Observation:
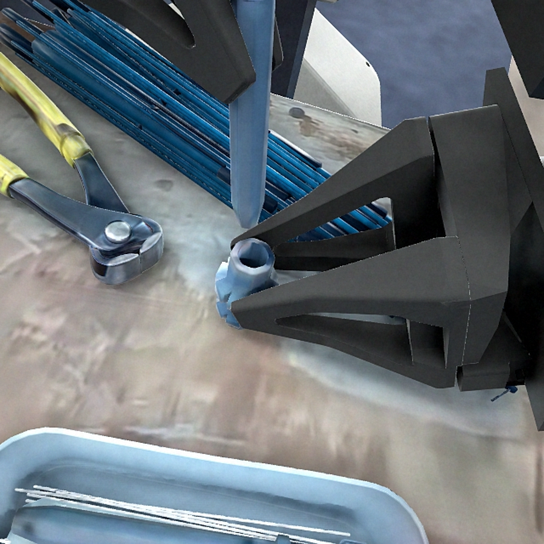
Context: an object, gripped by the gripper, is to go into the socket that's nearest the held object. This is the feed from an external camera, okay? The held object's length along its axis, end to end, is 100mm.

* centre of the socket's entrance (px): (253, 255)
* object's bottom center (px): (247, 221)
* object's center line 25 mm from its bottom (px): (248, 160)
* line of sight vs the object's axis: 45 degrees
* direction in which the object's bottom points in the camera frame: [-0.05, 0.63, 0.77]
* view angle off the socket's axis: 36 degrees
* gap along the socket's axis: 12 mm
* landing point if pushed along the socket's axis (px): (243, 242)
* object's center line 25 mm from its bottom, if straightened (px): (258, 166)

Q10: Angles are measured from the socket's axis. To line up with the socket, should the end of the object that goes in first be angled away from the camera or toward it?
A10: away

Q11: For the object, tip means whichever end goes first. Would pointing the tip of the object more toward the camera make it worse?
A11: Yes

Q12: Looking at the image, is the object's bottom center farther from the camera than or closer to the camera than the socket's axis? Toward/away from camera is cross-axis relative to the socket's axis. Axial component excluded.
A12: farther

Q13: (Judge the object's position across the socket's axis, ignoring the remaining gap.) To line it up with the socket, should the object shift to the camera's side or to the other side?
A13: the camera's side

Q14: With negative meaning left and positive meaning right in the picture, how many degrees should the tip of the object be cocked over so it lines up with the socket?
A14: -7°

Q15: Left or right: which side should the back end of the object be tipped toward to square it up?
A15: Right
